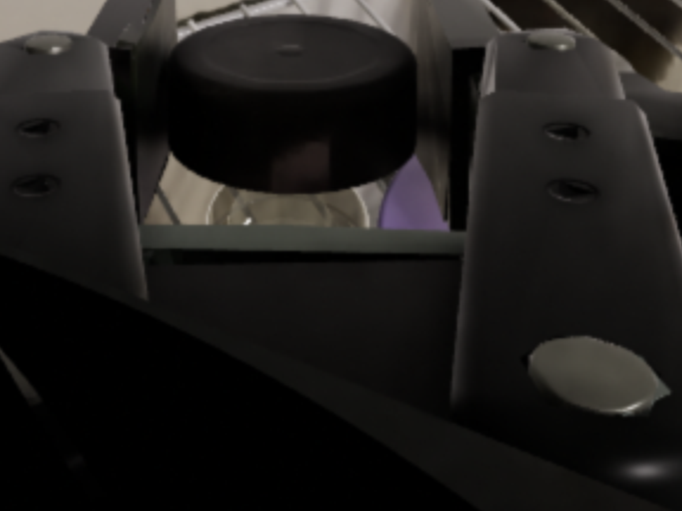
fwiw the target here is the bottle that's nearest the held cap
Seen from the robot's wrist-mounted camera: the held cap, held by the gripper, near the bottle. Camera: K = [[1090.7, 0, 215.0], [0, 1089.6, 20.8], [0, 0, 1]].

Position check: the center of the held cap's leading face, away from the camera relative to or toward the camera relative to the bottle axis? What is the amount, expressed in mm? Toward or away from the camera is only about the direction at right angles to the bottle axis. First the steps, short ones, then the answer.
Leading end at [291, 138], bottle at [287, 216]
Gap along the axis ≈ 30.8 mm
Pushed straight on, it lands at [287, 290]
Its miss has a component of 73.6 px toward the camera
Scale that way ≈ 5.53 px/mm
Offset = 73.6 / 5.53 = 13.3 mm
Answer: toward, 13.3 mm
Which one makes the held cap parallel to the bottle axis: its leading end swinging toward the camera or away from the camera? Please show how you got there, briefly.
Leading end at [291, 138]
10 mm back along its center line: [291, 62]
If it were straight, that would be at [292, 79]
The difference has a component of 21.1 px away from the camera
At about 5.74 px/mm, that's 21.1 / 5.74 = 3.7 mm
Its upper end leans asin(3.7 / 10) = 22° that way, so its leading end points toward the camera
Answer: away
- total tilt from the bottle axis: 22 deg
